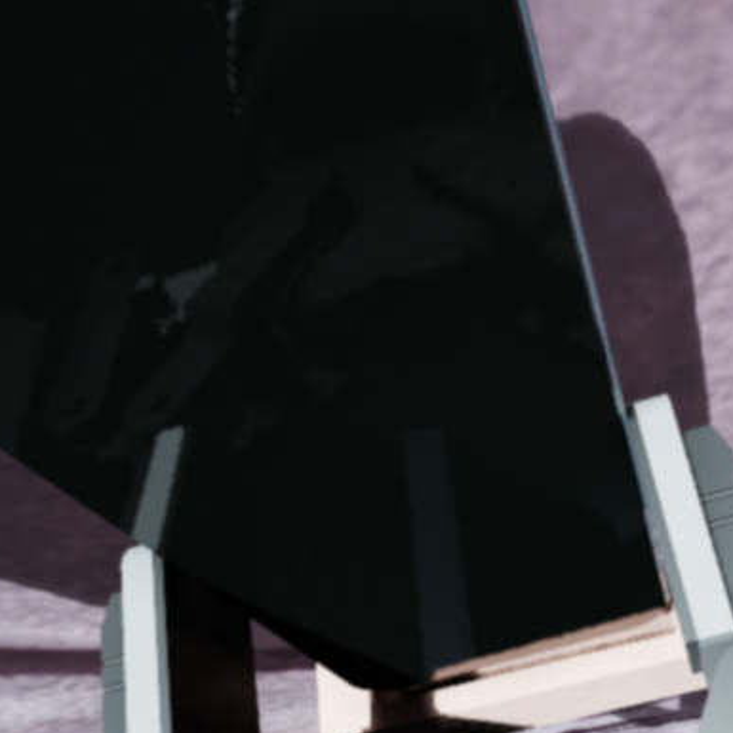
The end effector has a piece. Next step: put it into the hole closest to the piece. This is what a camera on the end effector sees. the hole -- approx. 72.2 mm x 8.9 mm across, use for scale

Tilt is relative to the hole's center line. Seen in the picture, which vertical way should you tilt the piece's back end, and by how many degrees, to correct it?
Down, 4°
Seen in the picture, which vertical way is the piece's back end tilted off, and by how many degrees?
Up, 4°
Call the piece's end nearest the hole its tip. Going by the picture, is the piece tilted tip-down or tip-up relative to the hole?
tip-down
